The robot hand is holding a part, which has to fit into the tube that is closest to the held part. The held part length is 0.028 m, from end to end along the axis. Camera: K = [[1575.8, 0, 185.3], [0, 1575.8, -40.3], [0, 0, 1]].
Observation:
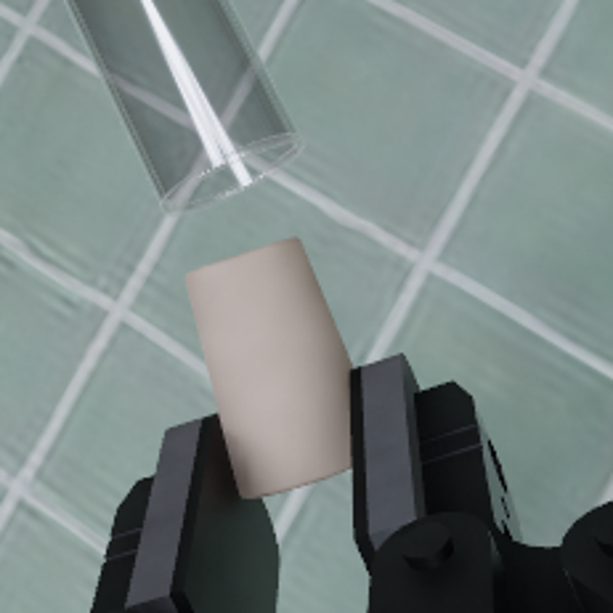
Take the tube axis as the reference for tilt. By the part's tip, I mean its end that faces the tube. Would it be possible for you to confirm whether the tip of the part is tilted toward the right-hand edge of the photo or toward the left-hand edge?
It is tilted toward the right-hand edge.
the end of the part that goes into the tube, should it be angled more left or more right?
left
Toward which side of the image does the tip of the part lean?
Right
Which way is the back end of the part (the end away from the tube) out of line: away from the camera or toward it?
Away from the camera
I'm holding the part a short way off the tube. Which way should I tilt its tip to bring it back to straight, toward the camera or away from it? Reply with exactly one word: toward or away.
away
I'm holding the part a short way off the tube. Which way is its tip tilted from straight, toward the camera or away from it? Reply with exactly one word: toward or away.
toward
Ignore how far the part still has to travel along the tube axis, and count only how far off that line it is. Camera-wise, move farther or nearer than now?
Nearer
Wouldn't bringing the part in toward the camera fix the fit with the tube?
Yes
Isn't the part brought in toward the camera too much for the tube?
No
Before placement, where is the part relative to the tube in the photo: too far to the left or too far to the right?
It's too far to the left.
